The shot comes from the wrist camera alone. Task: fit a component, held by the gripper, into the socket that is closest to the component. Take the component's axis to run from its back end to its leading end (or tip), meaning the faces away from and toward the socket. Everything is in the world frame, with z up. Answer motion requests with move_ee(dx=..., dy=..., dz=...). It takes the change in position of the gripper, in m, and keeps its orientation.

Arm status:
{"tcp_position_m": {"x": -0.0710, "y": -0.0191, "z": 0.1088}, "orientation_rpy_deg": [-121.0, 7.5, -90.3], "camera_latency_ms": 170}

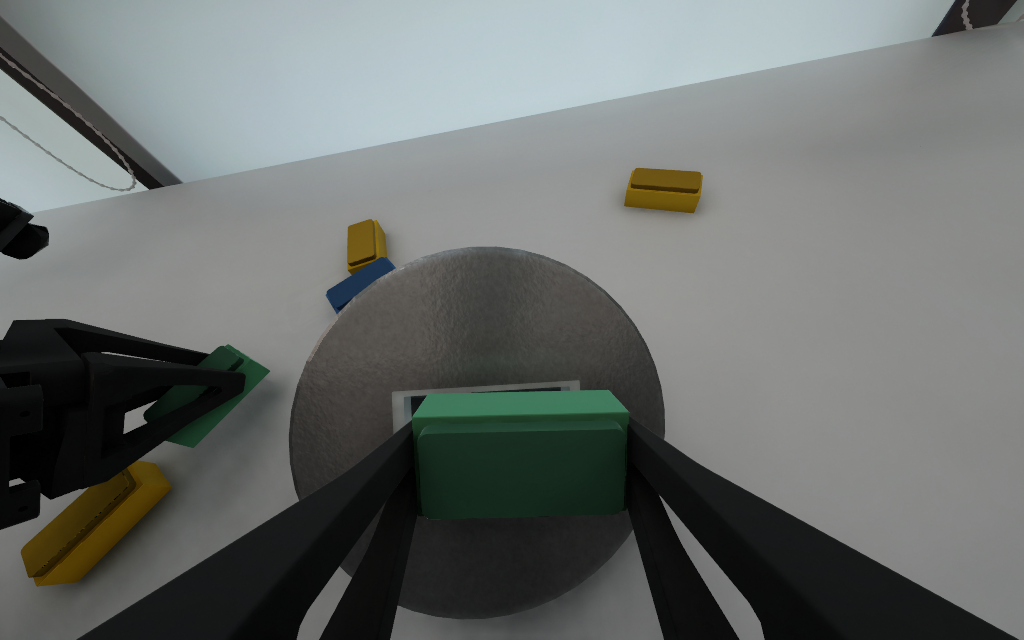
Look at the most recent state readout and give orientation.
[-121.0, 7.5, -90.3]
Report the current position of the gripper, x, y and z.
{"x": -0.0710, "y": -0.0191, "z": 0.1088}
